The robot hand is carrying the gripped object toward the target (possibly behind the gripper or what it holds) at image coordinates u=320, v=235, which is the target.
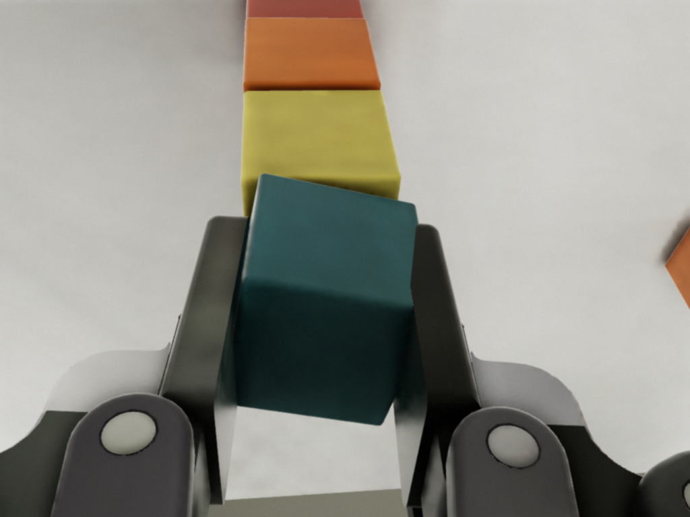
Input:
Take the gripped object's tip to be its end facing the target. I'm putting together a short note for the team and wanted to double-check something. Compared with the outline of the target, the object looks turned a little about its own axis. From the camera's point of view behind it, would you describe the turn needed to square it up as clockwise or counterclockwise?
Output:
Counterclockwise
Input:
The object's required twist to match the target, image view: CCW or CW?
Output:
CCW
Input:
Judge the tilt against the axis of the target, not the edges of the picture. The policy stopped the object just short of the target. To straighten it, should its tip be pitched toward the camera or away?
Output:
Its tip should be pitched toward the camera.
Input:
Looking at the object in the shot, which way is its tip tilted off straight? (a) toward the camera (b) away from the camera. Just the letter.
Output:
b
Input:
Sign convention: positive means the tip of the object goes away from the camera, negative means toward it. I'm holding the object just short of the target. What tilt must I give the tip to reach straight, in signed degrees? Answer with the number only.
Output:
-8
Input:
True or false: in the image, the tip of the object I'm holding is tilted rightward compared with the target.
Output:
True
